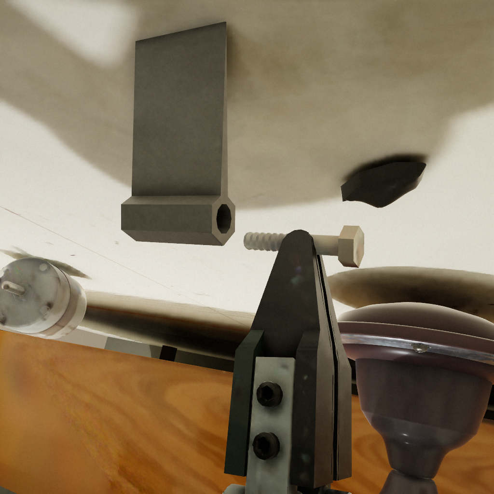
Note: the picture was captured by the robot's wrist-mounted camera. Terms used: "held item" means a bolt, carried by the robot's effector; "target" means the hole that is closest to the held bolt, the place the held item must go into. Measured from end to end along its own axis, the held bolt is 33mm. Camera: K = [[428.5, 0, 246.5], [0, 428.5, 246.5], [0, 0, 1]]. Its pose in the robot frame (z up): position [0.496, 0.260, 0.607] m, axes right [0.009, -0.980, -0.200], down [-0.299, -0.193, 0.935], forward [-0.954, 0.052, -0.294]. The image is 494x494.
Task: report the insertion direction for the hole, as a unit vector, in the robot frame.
[-0.42, 0.91, 0.00]
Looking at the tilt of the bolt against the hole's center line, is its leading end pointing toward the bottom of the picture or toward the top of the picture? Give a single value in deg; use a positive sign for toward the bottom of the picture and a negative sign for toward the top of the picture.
-0.4
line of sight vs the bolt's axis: 59.5°
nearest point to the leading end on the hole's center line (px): x=248, y=219
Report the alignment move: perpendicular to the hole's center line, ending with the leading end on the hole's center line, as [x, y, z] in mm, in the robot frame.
[2.1, 1.0, -5.9]
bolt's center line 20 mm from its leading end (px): x=310, y=244
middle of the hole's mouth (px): x=224, y=218
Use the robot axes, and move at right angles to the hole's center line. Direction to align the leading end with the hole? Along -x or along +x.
+x
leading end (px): x=247, y=240
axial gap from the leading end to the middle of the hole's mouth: 8.3 mm
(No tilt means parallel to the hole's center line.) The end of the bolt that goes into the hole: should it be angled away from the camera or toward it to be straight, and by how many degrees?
Toward the camera, 3.6°
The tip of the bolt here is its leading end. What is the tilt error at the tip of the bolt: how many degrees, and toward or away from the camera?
3.6° away from the camera
